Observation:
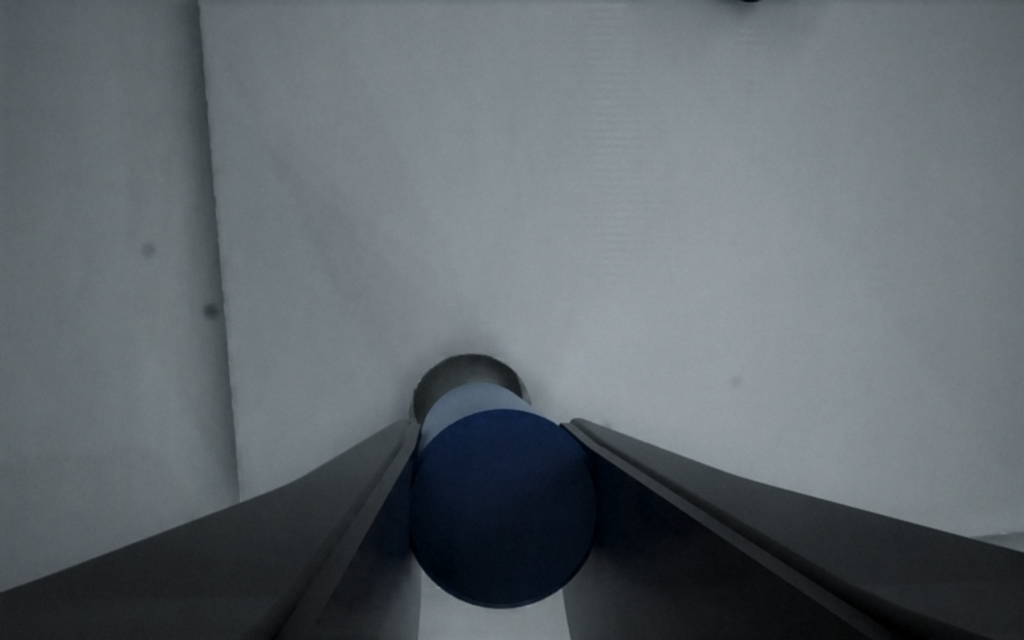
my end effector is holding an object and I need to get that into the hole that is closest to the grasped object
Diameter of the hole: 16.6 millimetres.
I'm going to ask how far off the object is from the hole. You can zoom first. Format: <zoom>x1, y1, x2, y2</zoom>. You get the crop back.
<zoom>300, 270, 640, 610</zoom>
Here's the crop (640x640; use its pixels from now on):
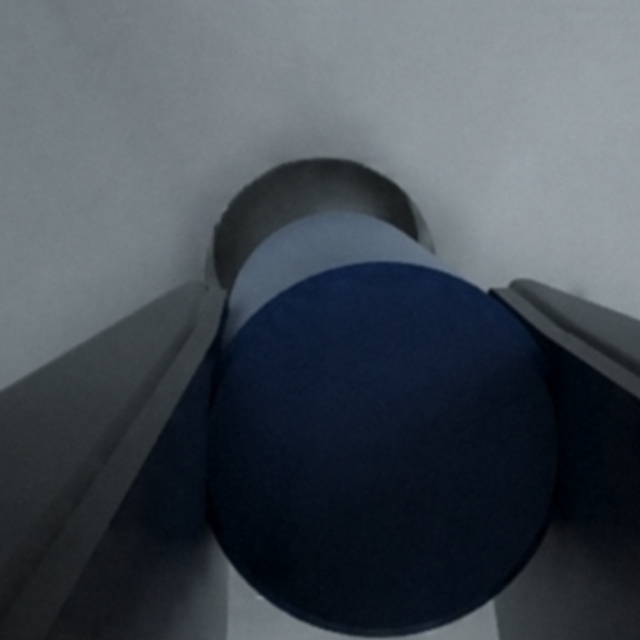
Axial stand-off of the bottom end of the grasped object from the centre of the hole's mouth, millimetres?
Hard to tell when looking along the axis: roughly 0 to 13 mm. A side view would settle it.
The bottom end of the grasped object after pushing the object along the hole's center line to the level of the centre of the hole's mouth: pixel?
(336, 315)
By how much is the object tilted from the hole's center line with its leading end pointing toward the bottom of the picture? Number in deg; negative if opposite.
3
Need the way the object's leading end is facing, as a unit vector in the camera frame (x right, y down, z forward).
[-0.07, 0.03, 1.00]
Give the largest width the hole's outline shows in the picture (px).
231 px
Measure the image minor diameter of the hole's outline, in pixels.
225 px
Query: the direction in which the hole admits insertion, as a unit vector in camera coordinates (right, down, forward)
[-0.08, -0.03, 1.00]
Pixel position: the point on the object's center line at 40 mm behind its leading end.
(370, 413)
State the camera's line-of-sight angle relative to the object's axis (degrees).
7 deg
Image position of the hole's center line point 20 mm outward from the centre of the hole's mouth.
(330, 318)
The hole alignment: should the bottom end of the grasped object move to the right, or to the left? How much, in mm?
Left, 1.1 mm
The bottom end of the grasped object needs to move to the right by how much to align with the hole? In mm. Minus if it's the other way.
-1.1
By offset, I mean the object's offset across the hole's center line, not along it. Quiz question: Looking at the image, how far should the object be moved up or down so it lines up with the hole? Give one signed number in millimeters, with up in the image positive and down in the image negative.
+3.2 mm
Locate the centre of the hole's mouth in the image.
(321, 272)
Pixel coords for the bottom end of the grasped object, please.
(338, 322)
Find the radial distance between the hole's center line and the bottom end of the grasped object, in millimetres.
3.4 mm
